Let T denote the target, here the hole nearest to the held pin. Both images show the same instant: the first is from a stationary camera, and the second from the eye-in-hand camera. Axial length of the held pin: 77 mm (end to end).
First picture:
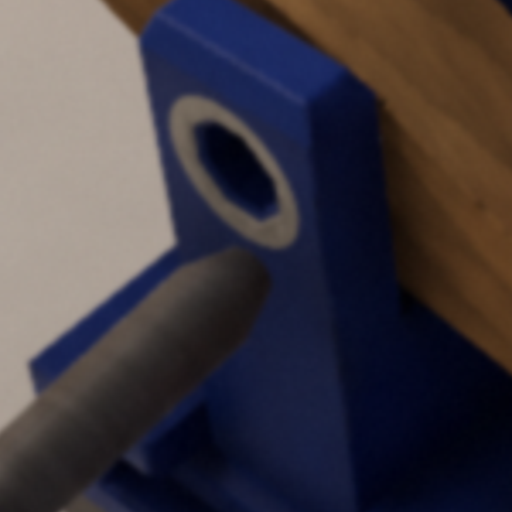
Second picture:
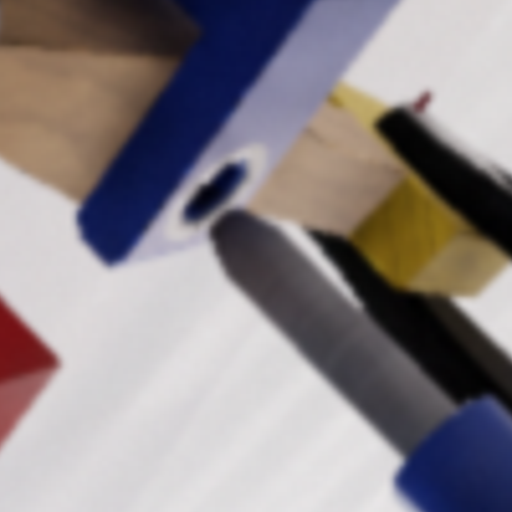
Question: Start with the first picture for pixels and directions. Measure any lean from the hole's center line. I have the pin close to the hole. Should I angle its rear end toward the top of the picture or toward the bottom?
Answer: Top

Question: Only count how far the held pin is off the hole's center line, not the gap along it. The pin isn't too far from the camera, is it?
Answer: No, it isn't.

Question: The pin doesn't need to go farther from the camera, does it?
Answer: Yes, it does.

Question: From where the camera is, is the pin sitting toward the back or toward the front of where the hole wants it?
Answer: front

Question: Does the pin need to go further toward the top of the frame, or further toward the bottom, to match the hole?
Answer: Further toward the top

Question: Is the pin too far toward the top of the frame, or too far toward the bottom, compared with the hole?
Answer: Too far toward the bottom
